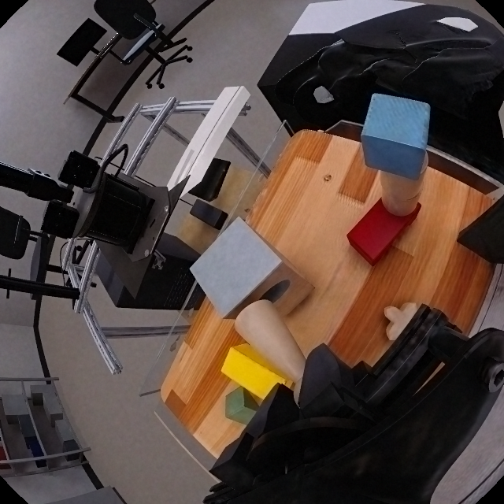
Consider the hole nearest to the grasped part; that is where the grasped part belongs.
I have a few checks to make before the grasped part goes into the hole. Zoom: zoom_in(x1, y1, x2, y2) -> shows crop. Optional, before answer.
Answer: zoom_in(160, 240, 330, 410)
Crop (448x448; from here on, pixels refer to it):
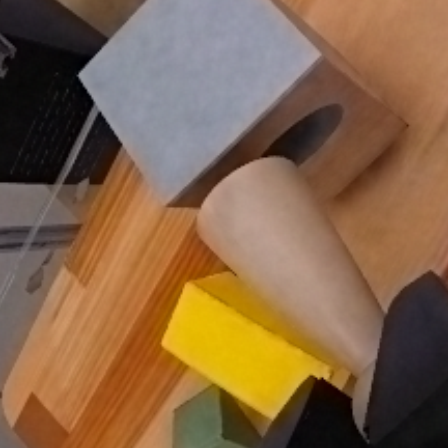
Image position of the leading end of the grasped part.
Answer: (248, 202)
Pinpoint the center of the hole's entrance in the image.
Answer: (297, 146)
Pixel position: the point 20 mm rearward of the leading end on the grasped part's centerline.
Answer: (306, 274)
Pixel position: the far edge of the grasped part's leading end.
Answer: (270, 223)
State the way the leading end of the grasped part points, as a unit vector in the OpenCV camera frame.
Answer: [-0.51, -0.49, 0.70]
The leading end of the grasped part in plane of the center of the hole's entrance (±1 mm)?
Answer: No
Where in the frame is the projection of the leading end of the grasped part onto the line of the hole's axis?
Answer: (320, 173)
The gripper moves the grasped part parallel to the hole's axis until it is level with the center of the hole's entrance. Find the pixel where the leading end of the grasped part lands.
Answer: (224, 170)
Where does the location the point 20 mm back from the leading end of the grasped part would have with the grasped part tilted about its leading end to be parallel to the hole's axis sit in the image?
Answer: (311, 280)
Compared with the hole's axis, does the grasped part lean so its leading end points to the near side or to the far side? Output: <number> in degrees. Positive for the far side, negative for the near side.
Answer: 16
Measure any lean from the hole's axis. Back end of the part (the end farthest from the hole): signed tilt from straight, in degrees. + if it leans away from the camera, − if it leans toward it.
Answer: -16°
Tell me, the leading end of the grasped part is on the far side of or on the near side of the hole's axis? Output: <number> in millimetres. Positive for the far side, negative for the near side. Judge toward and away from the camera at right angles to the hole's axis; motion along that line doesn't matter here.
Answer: -18.7
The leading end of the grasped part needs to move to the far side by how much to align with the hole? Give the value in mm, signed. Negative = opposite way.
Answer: 18.7
